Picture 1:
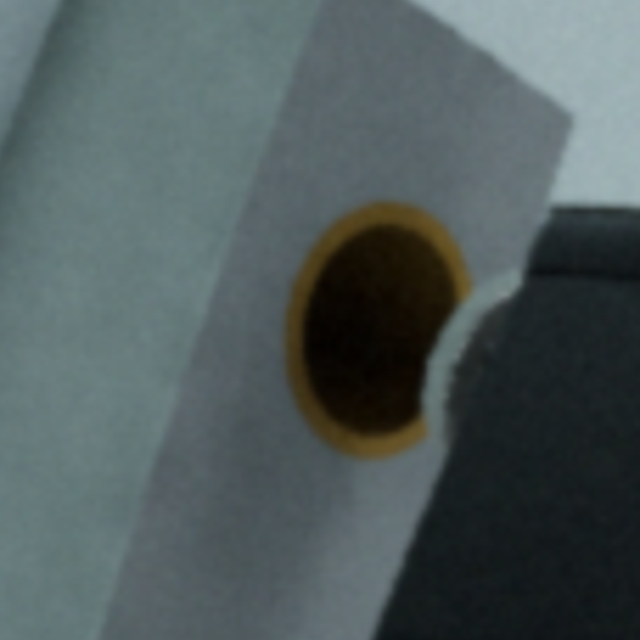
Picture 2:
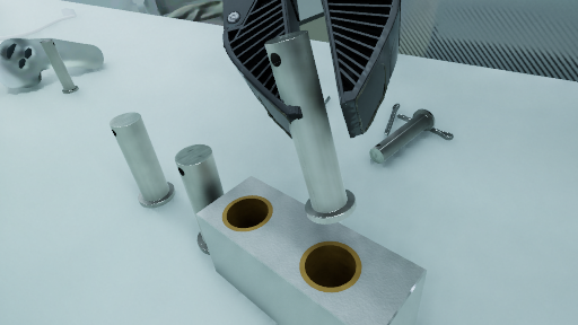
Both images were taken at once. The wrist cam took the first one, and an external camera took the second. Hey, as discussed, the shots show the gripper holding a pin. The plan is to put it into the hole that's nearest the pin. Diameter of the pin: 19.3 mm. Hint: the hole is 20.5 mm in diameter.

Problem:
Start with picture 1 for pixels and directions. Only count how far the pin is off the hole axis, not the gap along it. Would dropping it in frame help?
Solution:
No
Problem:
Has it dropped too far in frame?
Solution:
Yes
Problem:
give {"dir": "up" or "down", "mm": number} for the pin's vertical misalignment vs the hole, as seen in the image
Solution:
{"dir": "down", "mm": 2.0}
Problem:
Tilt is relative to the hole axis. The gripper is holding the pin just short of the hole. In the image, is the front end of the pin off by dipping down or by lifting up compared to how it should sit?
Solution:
up
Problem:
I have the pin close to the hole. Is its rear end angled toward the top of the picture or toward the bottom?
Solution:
Bottom
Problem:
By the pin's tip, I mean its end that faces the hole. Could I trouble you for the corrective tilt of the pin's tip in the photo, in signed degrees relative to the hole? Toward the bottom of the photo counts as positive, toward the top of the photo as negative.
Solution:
+13°
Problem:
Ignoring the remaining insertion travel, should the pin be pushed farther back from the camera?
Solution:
Yes.
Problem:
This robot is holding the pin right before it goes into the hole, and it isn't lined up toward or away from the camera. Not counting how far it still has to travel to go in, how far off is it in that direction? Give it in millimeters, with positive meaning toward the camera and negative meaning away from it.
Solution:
+7.2 mm
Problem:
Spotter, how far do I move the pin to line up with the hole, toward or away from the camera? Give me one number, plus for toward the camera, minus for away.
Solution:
-7.2 mm
